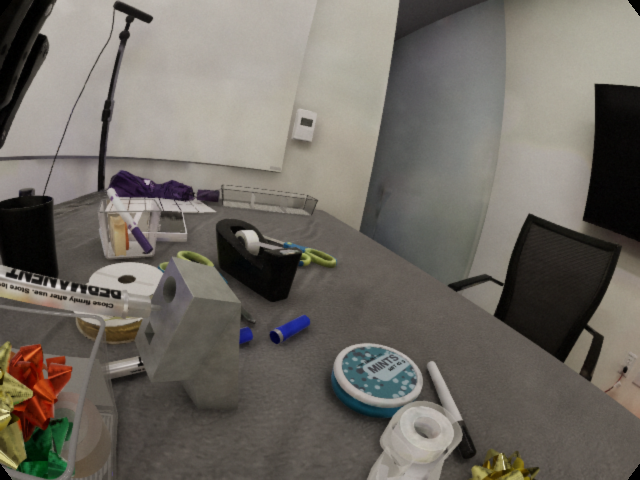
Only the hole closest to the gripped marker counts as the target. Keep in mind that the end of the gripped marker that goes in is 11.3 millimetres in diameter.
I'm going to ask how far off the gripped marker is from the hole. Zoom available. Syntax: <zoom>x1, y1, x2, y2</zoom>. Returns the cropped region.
<zoom>90, 250, 200, 360</zoom>
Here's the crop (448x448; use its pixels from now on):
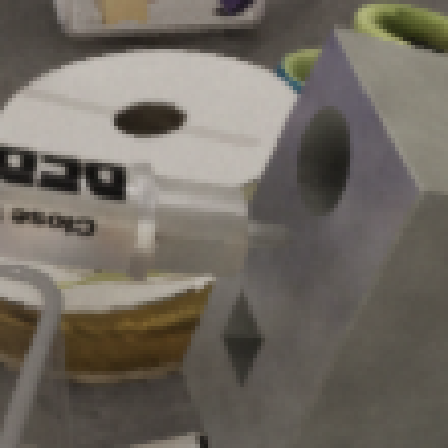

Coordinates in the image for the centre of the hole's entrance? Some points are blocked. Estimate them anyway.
x=323, y=161

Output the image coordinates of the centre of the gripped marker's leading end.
x=291, y=238

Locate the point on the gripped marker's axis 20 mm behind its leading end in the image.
x=148, y=222

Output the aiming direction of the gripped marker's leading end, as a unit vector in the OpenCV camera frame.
[0.54, 0.23, 0.81]

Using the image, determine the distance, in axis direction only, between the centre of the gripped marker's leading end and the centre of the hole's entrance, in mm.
1.9

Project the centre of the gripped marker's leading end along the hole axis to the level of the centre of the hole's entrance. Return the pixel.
x=303, y=240

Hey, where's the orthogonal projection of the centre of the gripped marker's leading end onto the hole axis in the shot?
x=310, y=159

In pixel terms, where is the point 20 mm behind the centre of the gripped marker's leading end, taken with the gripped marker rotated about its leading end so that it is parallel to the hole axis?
x=151, y=219

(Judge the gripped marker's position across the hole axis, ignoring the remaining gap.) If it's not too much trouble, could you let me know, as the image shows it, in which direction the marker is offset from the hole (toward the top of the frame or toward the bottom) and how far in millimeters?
Toward the bottom of the frame, 10.4 mm

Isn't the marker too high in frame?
No

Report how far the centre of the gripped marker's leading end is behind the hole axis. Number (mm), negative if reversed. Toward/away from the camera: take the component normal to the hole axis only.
3.2

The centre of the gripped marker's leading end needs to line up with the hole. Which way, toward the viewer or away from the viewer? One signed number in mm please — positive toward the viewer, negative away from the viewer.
3.2

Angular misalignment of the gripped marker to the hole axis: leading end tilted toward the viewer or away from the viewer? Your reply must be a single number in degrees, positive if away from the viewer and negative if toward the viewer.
-4

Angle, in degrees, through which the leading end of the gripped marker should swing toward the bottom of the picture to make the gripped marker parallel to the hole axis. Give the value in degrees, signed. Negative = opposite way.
1

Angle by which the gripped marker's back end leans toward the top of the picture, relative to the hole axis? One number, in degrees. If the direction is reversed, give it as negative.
-1

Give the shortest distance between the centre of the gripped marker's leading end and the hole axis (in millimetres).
10.9
